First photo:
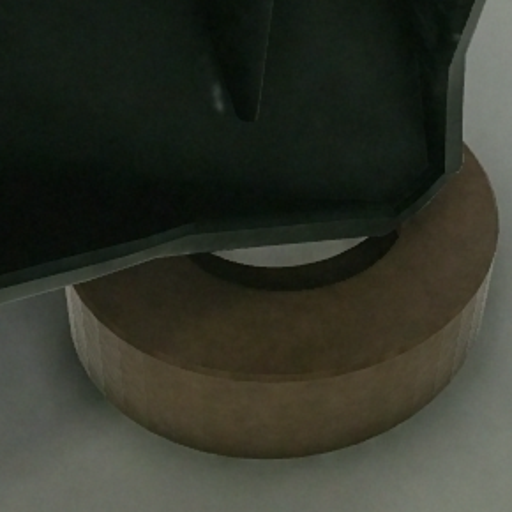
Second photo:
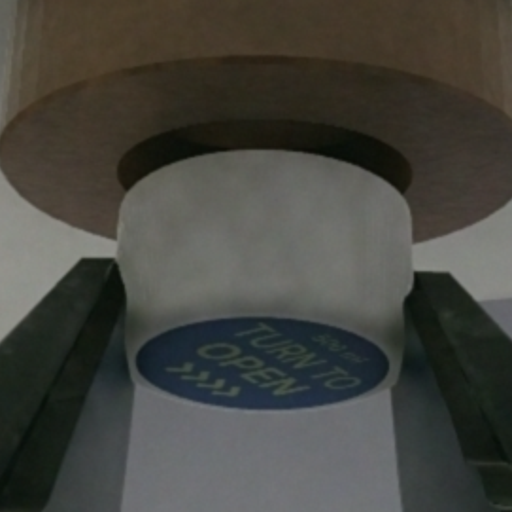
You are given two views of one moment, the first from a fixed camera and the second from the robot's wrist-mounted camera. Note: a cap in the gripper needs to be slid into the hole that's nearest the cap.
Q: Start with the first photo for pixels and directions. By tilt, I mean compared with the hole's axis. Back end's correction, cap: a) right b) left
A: a
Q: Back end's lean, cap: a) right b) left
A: b
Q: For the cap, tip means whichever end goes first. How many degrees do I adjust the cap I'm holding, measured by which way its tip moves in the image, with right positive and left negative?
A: -5°
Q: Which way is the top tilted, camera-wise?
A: Toward the camera.
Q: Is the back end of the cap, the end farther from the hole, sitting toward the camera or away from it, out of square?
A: Toward the camera
